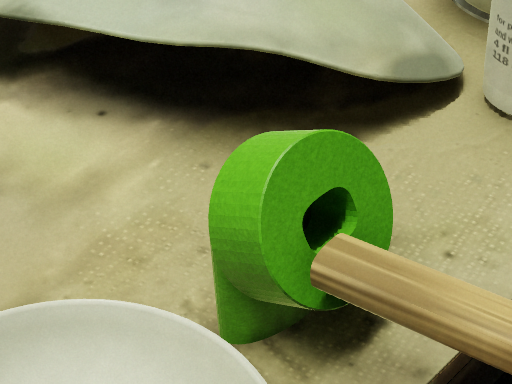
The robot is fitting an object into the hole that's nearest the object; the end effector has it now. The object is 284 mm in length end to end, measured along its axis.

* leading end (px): (328, 259)
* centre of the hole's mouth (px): (330, 220)
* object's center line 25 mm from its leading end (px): (390, 285)
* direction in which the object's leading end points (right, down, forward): [-0.80, -0.32, 0.52]
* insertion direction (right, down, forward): [-0.62, -0.02, 0.79]
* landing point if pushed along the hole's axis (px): (318, 258)
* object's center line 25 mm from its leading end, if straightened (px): (379, 265)
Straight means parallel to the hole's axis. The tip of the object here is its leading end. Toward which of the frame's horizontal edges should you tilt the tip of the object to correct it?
Toward the bottom edge
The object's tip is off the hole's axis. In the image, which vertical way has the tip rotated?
Up
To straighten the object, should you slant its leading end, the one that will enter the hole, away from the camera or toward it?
away
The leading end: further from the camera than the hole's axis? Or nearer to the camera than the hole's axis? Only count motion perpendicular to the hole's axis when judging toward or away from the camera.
nearer
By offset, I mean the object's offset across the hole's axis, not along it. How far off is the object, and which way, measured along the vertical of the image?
13.8 mm toward the bottom
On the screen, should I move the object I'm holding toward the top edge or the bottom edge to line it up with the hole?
top
